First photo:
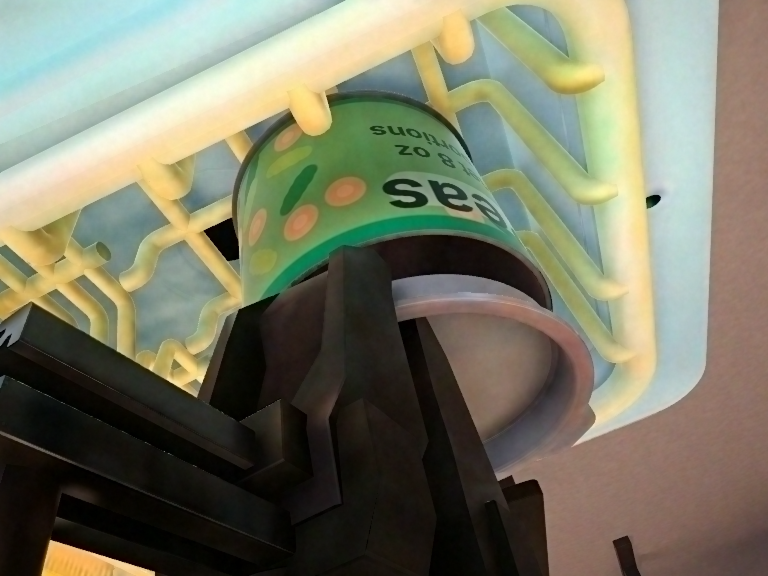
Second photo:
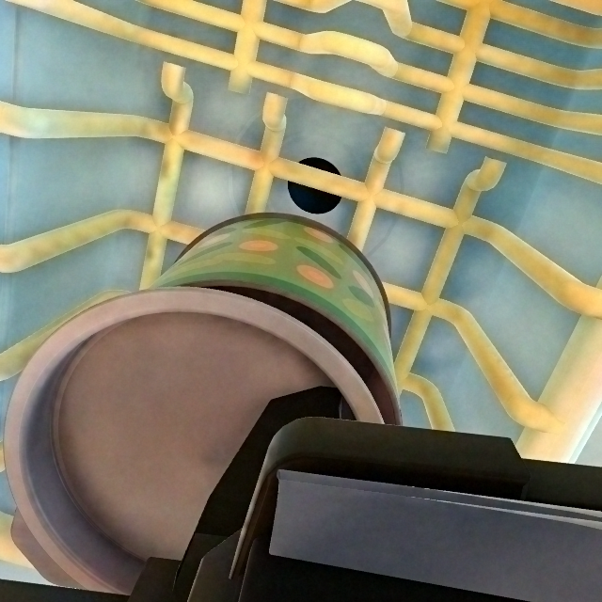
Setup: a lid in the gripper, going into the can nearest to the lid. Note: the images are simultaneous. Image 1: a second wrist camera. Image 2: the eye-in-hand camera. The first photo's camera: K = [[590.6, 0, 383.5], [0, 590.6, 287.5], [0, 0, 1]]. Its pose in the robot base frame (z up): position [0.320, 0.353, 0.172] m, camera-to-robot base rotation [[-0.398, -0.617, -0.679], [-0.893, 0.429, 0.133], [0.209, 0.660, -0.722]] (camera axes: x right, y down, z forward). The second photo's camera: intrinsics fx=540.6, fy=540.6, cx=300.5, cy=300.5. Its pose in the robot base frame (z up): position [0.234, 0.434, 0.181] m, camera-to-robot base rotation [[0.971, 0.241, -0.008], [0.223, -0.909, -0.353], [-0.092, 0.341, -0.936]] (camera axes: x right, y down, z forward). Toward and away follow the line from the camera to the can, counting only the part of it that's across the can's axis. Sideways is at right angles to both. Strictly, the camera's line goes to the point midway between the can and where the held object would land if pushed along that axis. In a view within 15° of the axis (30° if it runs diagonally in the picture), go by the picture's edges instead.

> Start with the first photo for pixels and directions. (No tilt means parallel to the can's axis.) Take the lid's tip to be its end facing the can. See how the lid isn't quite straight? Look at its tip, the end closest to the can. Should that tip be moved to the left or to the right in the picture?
Left
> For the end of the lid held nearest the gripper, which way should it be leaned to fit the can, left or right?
right
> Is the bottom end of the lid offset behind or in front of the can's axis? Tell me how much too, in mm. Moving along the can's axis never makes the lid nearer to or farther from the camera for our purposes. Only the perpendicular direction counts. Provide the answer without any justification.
Behind, 4 mm
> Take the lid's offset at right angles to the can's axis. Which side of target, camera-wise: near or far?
Far.
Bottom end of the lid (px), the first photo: [417, 380]
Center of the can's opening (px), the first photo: [404, 355]
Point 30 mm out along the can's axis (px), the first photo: [446, 487]
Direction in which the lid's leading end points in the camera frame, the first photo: [-0.15, -0.68, 0.72]
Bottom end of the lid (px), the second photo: [208, 444]
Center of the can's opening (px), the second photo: [235, 436]
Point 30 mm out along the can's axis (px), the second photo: [190, 560]
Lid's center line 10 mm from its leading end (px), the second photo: [194, 476]
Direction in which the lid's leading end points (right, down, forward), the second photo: [0.07, -0.29, 0.96]
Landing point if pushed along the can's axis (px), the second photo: [213, 432]
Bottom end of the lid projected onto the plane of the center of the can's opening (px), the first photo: [413, 366]
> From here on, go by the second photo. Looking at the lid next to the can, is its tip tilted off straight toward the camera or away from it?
Its tip is tilted off away from the camera.
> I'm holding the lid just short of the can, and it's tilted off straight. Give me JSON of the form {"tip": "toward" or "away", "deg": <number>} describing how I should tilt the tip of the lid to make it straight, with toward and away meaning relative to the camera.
{"tip": "toward", "deg": 4}
